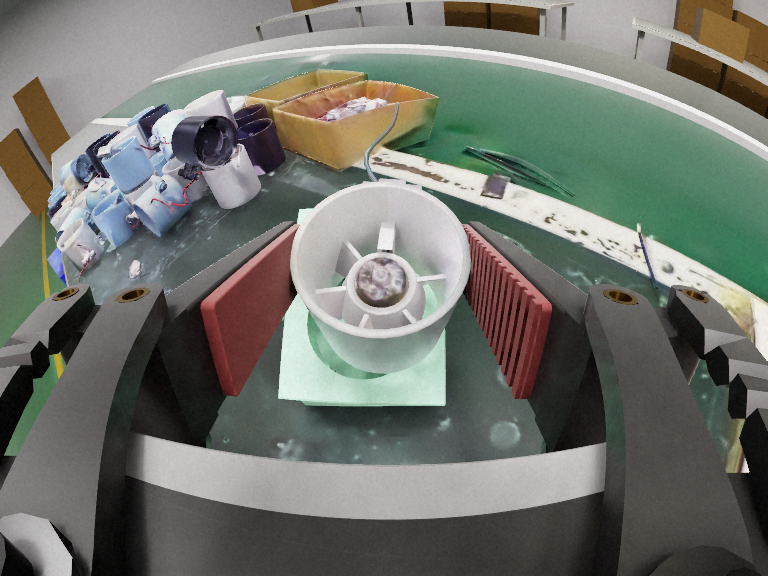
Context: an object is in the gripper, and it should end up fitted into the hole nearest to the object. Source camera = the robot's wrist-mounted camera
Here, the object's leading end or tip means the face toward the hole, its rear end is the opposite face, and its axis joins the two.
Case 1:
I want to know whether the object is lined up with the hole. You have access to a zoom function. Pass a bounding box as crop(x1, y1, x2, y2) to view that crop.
crop(230, 160, 510, 440)
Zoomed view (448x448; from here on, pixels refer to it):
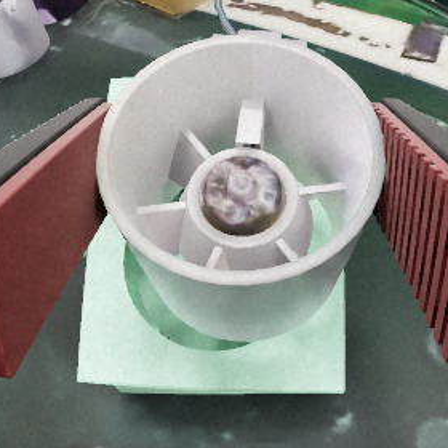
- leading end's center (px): (244, 244)
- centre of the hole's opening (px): (213, 258)
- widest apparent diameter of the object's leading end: 195 px
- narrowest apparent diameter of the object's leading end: 181 px
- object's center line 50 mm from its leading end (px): (240, 155)
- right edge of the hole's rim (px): (306, 257)
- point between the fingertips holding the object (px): (241, 144)
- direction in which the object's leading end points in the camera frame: [0.01, 0.42, 0.91]

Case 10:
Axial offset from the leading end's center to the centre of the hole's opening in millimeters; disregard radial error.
Can't tell exactly from nearly end-on: about 0 to 18 mm. A side view would settle it.
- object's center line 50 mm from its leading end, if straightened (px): (238, 180)
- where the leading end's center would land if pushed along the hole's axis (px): (245, 256)

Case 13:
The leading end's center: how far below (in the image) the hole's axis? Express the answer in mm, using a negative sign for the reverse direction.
-0.5

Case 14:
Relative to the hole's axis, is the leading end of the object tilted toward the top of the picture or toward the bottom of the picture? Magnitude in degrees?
down, 6°

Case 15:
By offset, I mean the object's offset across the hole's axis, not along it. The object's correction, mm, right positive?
-9.9 mm

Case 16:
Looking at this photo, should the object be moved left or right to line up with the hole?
It should be moved left.
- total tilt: 6°
